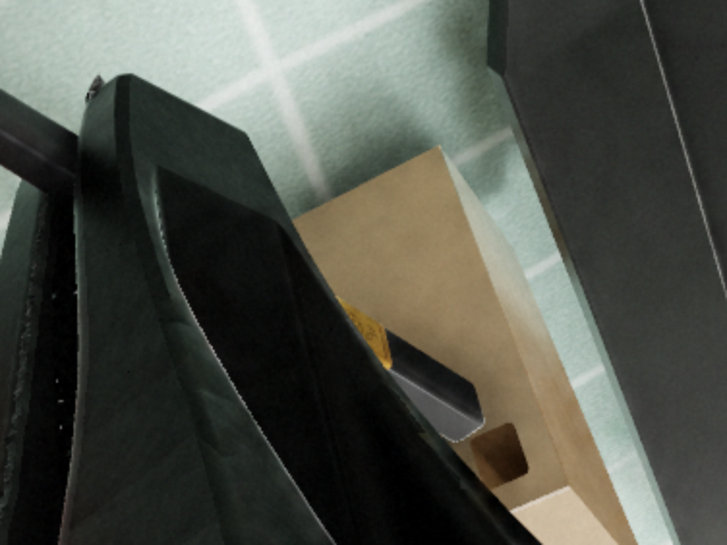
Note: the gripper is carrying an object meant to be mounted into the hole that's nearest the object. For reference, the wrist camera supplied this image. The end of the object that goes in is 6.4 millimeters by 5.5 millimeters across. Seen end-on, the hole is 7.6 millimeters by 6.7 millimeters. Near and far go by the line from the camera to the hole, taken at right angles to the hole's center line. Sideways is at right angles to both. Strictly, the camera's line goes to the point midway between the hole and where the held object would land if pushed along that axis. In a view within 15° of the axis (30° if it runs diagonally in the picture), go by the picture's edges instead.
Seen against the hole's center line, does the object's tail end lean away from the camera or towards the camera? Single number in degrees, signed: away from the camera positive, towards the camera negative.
8

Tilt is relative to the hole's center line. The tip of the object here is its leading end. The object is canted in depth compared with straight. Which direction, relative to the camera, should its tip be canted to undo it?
Away from the camera

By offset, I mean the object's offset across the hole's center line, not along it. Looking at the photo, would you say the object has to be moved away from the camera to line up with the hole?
No

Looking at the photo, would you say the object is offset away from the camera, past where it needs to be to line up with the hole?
Yes

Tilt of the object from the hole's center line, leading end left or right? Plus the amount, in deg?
Right, 13 degrees
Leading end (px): (466, 414)
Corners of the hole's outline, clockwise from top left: (468, 439), (512, 420), (531, 472), (484, 492)
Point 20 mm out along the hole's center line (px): (433, 380)
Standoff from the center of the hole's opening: 10 mm
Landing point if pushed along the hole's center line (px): (497, 450)
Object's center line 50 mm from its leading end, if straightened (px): (272, 190)
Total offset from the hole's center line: 1 mm
